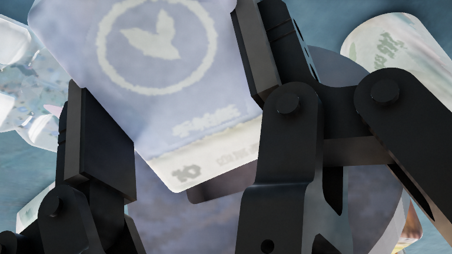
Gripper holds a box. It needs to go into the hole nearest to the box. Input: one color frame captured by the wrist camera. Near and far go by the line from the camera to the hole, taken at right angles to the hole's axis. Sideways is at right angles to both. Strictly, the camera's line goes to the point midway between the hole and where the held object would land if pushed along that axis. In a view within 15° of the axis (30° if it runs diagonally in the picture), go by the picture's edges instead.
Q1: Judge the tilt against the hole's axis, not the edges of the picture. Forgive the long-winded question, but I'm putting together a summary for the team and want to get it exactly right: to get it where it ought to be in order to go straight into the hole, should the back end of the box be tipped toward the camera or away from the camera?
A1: Toward

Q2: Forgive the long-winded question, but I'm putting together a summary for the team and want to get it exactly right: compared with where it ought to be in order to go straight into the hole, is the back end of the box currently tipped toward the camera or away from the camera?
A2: Away

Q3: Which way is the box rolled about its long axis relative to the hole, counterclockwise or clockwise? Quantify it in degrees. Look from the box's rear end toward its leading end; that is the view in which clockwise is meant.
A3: 0.7° counterclockwise

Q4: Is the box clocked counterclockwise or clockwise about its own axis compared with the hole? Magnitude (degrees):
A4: 0.7° counterclockwise

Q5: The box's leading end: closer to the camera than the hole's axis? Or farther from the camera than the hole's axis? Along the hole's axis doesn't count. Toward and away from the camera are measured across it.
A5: Closer

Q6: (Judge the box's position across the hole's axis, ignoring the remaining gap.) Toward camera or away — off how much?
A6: 7 mm toward the camera.

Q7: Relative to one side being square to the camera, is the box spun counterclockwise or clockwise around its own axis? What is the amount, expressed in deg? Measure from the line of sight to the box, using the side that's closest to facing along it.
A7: 20.7° clockwise

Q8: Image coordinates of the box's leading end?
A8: (238, 150)

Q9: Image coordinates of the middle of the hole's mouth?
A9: (252, 156)

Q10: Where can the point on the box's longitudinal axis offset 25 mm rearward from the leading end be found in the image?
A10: (202, 97)

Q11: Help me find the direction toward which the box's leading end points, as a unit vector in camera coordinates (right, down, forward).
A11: [0.48, 0.70, 0.52]

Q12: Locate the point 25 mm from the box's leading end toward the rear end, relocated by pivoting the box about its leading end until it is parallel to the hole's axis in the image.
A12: (210, 112)

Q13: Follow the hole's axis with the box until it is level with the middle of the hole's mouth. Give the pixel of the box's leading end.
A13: (255, 172)
